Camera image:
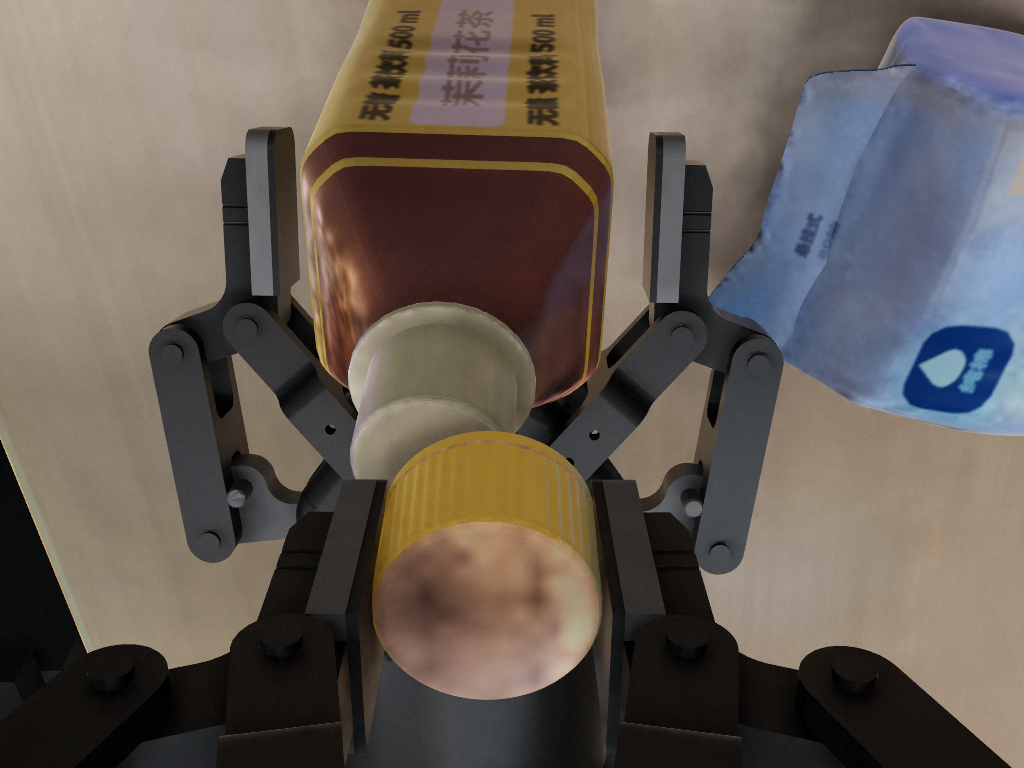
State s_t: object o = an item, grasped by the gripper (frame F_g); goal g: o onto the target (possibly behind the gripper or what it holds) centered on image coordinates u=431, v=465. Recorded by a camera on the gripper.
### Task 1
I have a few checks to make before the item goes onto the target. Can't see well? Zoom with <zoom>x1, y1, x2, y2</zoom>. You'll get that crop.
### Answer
<zoom>290, 280, 720, 710</zoom>
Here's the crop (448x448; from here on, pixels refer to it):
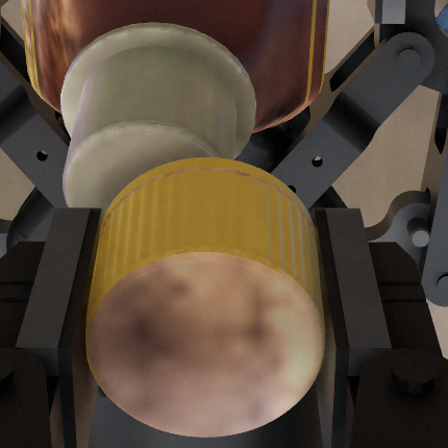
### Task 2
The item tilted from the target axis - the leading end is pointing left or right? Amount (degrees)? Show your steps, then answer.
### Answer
Leading end at [207, 251]
20 mm back along its center line: [205, 339]
If it were straight, that would be at [200, 354]
The difference has a component of 3.0 px right
At about 7.61 px/mm, that's 3.0 / 7.61 = 0.4 mm
Its tail end leans asin(0.4 / 20) = 1° that way, so its leading end points left
=> 1° left
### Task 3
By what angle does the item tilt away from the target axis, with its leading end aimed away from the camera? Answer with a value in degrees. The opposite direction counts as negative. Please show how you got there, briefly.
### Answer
Leading end at [207, 251]
20 mm back along its center line: [205, 339]
If it were straight, that would be at [200, 354]
The difference has a component of 13.9 px closer to the camera
At about 5.33 px/mm, that's 13.9 / 5.33 = 2.6 mm
Its tail end leans asin(2.6 / 20) = 7° that way, so its leading end points farther from the camera
=> 7
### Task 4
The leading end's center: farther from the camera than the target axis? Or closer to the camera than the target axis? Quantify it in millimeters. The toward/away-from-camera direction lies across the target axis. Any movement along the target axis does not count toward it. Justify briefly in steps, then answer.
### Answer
Leading end at [207, 251], target at [147, 193]
Gap along the axis ≈ 8.0 mm
Pushed straight on, it lands at [209, 215]
Its miss has a component of 16.3 px farther from the camera
Scale that way ≈ 5.12 px/mm
Offset = 16.3 / 5.12 = 3.2 mm
=> 3.2 mm farther
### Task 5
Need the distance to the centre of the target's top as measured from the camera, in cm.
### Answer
18.1 cm
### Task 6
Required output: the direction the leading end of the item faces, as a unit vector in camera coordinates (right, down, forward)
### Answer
[0.00, -0.47, 0.88]
